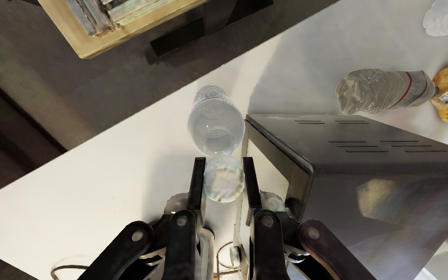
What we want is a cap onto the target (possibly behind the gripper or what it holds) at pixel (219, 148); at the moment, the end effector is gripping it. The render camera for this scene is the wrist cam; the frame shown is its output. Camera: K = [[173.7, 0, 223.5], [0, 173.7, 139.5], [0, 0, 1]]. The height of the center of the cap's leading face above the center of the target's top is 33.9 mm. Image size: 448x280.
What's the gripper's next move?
Swing the cap's back end 4° right and 7° away from the camera, pivoting on its leading end. Shift the cap 2 mm towards the camera. Then push it straight on.
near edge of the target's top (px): [217, 134]
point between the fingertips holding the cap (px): [223, 166]
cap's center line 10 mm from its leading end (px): [224, 181]
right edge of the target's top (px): [233, 145]
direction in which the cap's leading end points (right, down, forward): [-0.01, -0.30, 0.95]
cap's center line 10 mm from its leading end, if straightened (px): [225, 182]
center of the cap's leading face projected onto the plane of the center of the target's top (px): [219, 150]
